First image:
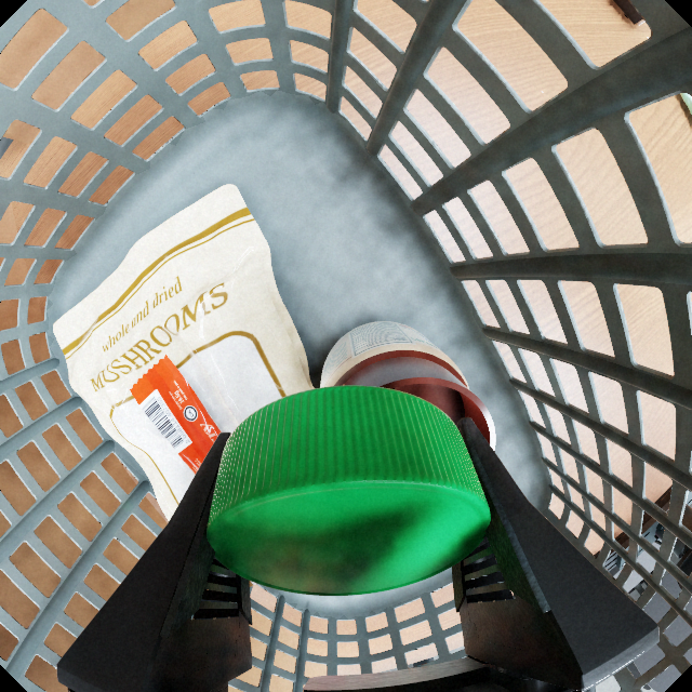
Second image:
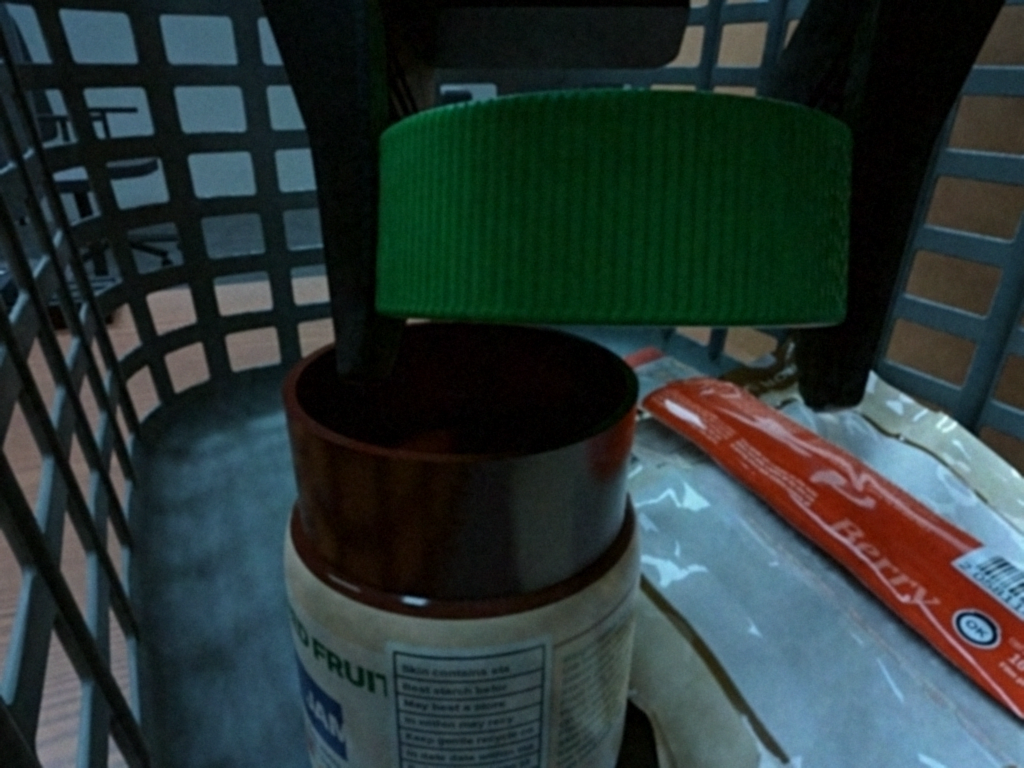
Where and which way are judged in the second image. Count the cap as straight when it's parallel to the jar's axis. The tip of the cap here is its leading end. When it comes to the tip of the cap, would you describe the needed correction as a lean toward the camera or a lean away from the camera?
Away
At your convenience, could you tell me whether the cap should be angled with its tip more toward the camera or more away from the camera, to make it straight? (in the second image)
Away
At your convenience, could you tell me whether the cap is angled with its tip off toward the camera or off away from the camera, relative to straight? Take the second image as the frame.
Toward
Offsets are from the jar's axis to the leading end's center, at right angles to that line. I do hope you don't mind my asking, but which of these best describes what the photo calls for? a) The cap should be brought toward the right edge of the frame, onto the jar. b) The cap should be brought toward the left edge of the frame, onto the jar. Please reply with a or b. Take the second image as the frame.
b
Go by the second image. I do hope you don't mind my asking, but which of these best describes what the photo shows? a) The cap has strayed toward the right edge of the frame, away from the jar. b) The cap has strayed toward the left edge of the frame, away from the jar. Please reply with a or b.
a
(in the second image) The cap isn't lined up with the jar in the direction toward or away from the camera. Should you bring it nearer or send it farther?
Farther
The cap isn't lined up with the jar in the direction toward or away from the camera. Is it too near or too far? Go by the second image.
Too near
